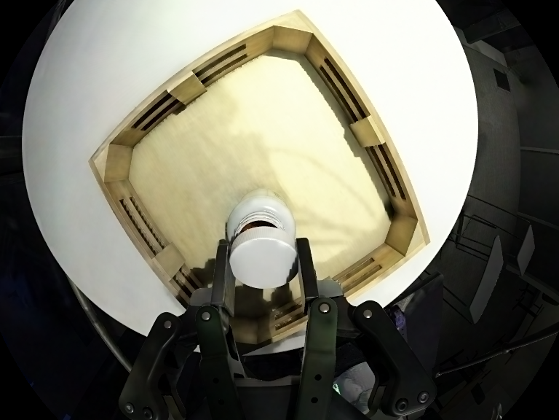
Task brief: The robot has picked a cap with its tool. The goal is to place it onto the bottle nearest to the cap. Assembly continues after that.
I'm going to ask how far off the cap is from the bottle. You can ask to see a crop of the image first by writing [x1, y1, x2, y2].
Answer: [170, 170, 300, 300]
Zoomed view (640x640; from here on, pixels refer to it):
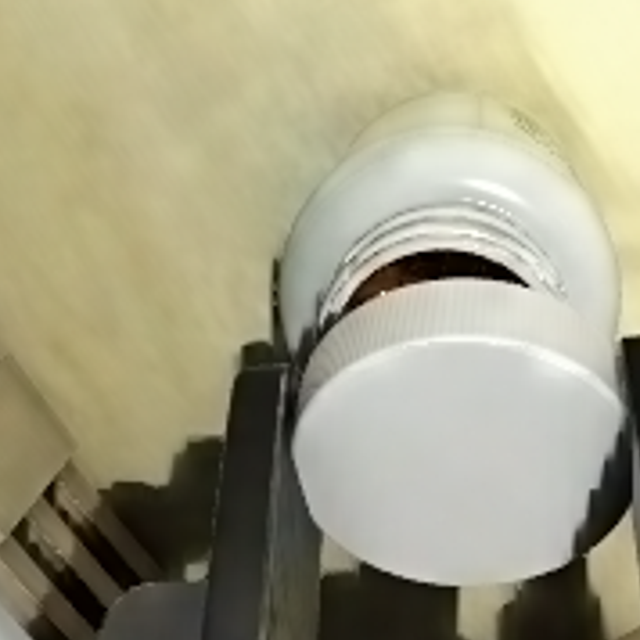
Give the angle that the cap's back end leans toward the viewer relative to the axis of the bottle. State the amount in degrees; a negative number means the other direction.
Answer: -18
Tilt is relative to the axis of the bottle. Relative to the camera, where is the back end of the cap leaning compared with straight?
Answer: Away from the camera
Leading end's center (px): [466, 414]
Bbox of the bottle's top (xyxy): [318, 237, 570, 473]
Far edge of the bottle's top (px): [439, 473]
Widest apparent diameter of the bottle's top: 252 px
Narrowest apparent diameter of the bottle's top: 234 px
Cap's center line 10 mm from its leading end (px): [465, 472]
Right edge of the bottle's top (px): [571, 366]
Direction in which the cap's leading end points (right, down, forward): [-0.05, -0.50, 0.87]
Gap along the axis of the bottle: 0.019 m
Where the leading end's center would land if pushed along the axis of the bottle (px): [467, 361]
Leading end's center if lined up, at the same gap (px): [440, 413]
